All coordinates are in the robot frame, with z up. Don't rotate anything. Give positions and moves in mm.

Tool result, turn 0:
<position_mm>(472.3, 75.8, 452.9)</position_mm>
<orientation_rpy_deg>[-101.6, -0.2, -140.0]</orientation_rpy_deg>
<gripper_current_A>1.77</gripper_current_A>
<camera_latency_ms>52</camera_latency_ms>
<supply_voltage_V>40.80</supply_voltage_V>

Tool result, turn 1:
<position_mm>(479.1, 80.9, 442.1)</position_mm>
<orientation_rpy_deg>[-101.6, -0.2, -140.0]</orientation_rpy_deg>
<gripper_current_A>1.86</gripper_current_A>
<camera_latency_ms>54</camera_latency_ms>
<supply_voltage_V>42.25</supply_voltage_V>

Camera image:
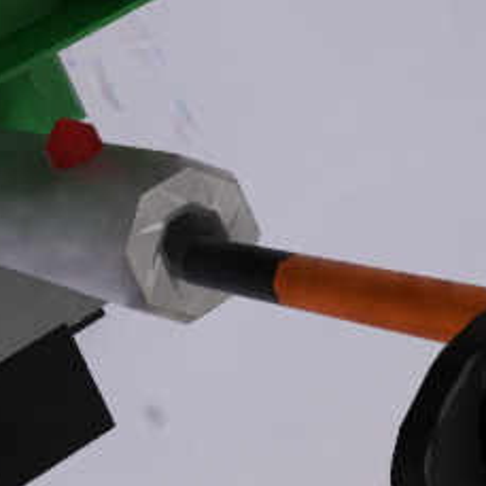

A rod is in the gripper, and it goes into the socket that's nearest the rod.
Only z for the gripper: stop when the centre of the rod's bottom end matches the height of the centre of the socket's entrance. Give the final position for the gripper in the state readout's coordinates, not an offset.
(479.1, 80.9, 436.3)

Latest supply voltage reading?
42.25 V

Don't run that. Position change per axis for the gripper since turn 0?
(6.8, 5.1, -10.8)
